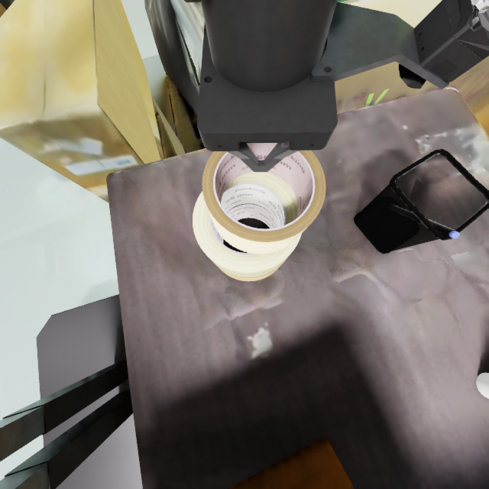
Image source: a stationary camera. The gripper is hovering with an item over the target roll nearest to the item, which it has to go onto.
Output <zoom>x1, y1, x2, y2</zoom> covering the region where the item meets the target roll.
<zoom>140, 90, 390, 340</zoom>
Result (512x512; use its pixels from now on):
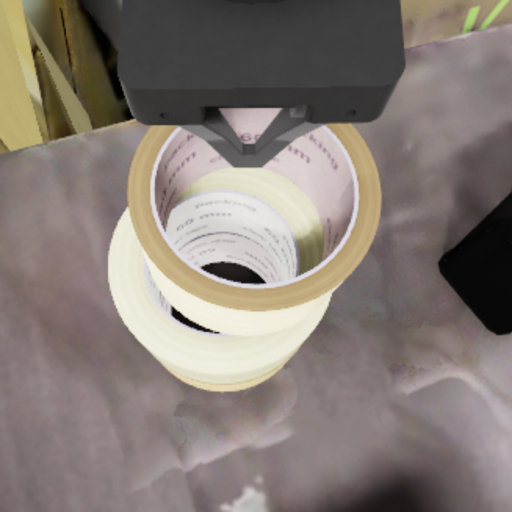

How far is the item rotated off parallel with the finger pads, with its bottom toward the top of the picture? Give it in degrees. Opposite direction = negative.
-1

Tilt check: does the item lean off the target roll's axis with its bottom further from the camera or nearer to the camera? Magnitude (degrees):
Further, 1 deg

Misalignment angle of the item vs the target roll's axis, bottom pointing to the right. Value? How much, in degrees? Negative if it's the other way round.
-2

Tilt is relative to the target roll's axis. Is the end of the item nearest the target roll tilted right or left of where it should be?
left

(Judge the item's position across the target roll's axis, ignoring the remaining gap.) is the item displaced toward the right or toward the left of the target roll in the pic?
toward the right

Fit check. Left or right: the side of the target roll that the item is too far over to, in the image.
Right

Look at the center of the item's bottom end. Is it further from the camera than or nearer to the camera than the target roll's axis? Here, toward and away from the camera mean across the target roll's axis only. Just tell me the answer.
Further

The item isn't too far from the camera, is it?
Yes, it is.
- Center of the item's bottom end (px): [245, 237]
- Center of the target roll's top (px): [221, 259]
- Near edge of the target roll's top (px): [217, 374]
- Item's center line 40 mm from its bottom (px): [253, 196]
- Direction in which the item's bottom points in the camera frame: [-0.01, 0.23, 0.97]
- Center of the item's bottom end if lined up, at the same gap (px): [220, 254]
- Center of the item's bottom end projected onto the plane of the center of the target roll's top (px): [244, 243]
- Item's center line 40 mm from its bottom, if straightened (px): [248, 195]
